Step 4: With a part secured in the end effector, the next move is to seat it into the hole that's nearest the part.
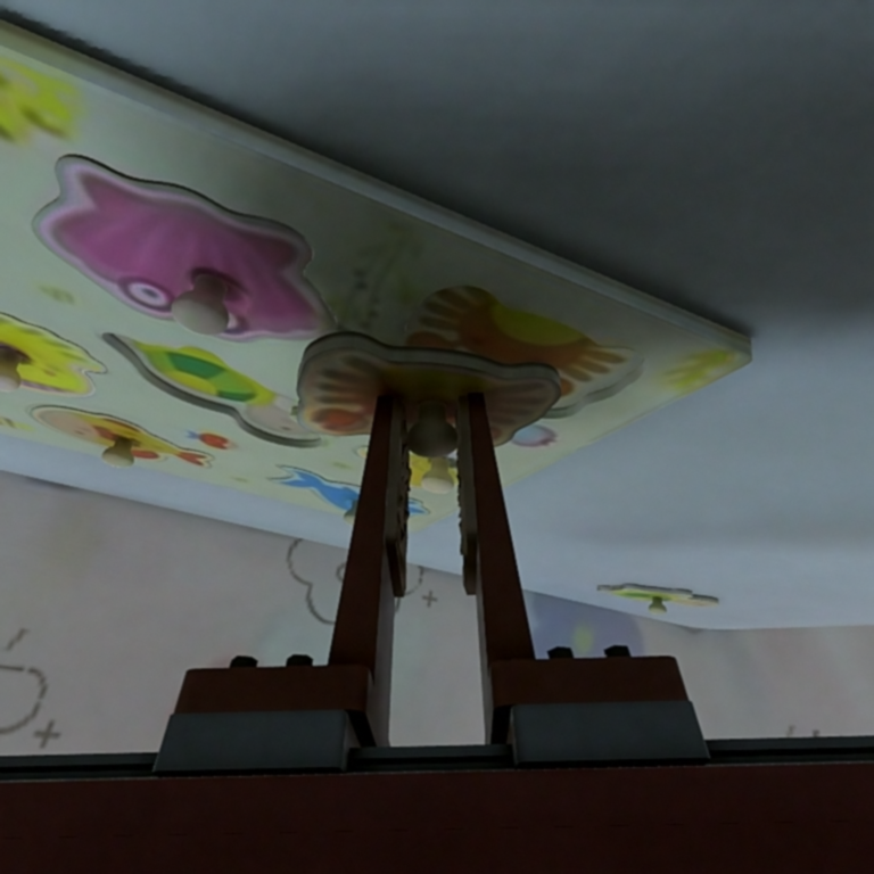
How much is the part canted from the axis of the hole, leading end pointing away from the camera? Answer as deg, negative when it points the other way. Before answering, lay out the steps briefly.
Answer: If it were straight, the part would be seen about 63° from end-on
It's seen about 63° from end-on
Its rear end leans 63 - 63 = 0°
=> 0
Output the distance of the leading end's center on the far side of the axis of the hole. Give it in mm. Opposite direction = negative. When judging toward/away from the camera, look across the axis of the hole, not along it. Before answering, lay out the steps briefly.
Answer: Leading end at (423, 395), hole at (511, 364)
Gap along the axis ≈ 14.3 mm
Pushed straight in, it lands at (431, 344)
Its miss has a component of 9.3 px closer to the camera
Scale that way ≈ 2.11 px/mm
Offset = 9.3 / 2.11 = 4.4 mm
=> -4.4
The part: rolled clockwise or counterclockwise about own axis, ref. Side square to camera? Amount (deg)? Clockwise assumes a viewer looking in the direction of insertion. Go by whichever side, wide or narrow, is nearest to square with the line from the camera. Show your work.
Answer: Across its leading end, its midline runs from (296, 377) to (534, 410)
Square to the camera, that would run from (298, 396) to (546, 393)
So it's rolled about 18° clockwise
=> 18° clockwise
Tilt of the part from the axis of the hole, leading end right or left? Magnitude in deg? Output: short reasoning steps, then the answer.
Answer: Leading end at (423, 395)
10 mm back along its center line: (423, 433)
If it were straight, that would be at (416, 432)
The difference has a component of 6.9 px right
At about 4.27 px/mm, that's 6.9 / 4.27 = 1.6 mm
Its rear end leans asin(1.6 / 10) = 9° that way, so its leading end points left
=> 9° left
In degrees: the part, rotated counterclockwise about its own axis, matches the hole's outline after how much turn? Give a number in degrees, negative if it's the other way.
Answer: -6
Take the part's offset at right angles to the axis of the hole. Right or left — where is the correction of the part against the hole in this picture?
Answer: Right
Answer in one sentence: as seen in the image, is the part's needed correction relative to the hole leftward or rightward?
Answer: Its needed correction is rightward.
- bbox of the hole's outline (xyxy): [393, 286, 642, 418]
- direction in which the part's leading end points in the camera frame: [-0.02, -0.92, 0.39]
